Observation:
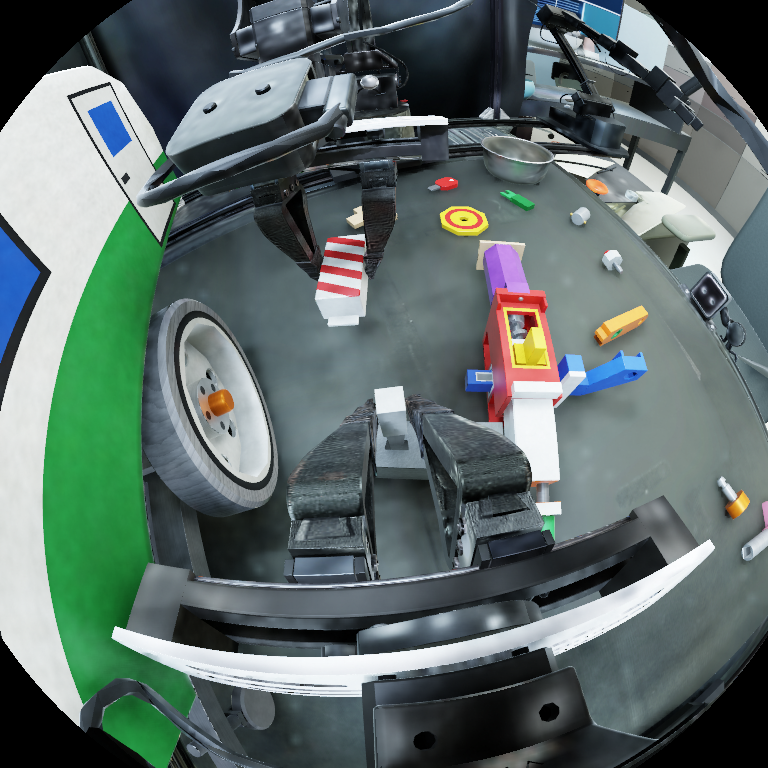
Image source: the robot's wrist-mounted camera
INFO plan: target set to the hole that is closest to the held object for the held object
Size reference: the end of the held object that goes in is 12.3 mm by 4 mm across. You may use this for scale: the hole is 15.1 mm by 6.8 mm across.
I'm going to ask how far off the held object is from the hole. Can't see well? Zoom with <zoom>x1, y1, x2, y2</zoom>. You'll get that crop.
<zoom>350, 380, 450, 480</zoom>
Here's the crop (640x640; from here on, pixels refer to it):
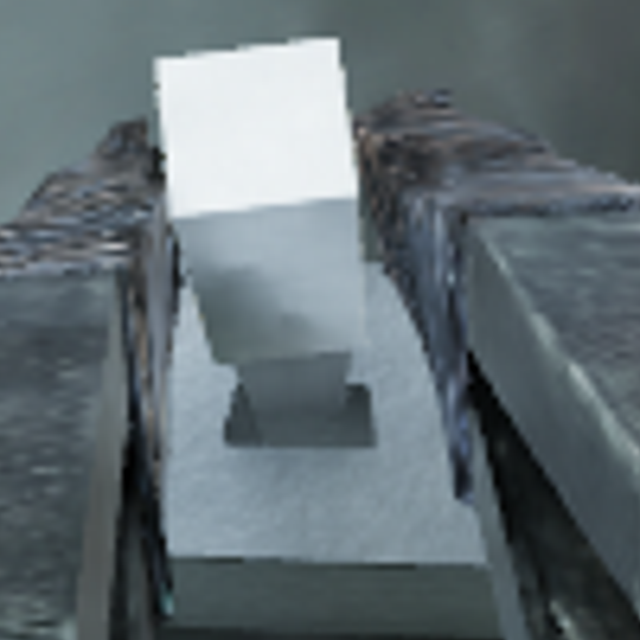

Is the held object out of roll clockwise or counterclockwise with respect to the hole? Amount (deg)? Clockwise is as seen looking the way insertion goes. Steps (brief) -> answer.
Across its lower end, its midline runs from (255,402) to (343,391)
Matched to the hole, that would run from (255,395) to (343,398)
So it's rolled about 10° counterclockwise
So: Counterclockwise, 10 degrees

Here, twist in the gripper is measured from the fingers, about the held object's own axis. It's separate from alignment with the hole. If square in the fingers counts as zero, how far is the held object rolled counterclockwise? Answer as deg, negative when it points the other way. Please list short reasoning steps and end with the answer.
Across its lower end, its midline runs from (255,402) to (343,391)
Square in the fingers, that would run from (255,402) to (343,391)
So it's rolled about 0°
So: 0

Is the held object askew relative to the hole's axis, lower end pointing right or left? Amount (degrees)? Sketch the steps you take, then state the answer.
Lower end at (299,397)
50 mm back along its center line: (268,211)
If it were straight, that would be at (252,216)
The difference has a component of 16.6 px right
At about 13.25 px/mm, that's 16.6 / 13.25 = 1.3 mm
Its top leans asin(1.3 / 50) = 1° that way, so its lower end points left
So: Left, 1 degree

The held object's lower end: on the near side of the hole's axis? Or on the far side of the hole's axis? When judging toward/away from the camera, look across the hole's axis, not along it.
Far side

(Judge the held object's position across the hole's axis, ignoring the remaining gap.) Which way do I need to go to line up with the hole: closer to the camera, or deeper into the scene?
Closer to the camera.

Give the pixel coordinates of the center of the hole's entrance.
(300,415)

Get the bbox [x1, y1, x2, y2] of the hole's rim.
[223, 380, 376, 450]

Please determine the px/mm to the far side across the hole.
9.7

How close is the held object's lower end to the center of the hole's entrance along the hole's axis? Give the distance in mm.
0.1 mm

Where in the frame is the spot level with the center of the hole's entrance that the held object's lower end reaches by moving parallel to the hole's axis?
(299,397)

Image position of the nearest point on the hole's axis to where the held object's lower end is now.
(300,414)

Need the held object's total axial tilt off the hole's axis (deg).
1 degree
